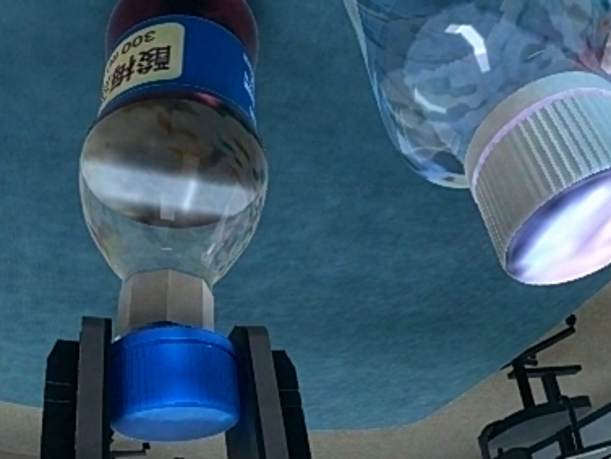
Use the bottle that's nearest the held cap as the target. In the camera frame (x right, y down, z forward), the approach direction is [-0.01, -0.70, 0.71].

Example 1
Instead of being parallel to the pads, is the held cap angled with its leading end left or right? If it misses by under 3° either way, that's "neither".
neither
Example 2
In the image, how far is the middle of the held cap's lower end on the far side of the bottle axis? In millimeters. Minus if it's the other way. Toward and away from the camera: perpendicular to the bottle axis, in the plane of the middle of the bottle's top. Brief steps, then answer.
Leading end at [169, 355], bottle at [164, 343]
Gap along the axis ≈ 7.0 mm
Pushed straight on, it lands at [170, 329]
Its miss has a component of 13.7 px toward the camera
Scale that way ≈ 1.73 px/mm
Offset = 13.7 / 1.73 = 7.9 mm
Answer: -7.9
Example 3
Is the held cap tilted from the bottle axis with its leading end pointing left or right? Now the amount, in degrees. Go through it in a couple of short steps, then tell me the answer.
Leading end at [169, 355]
10 mm back along its center line: [172, 394]
If it were straight, that would be at [168, 394]
The difference has a component of 4.0 px right
At about 4.39 px/mm, that's 4.0 / 4.39 = 0.9 mm
Its tail end leans asin(0.9 / 10) = 5° that way, so its leading end points left
Answer: left, 5°
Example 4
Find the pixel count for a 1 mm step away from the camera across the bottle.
1.6
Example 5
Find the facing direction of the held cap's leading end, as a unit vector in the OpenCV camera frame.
[-0.10, -0.70, 0.71]
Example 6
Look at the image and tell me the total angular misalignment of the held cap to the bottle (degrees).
5°
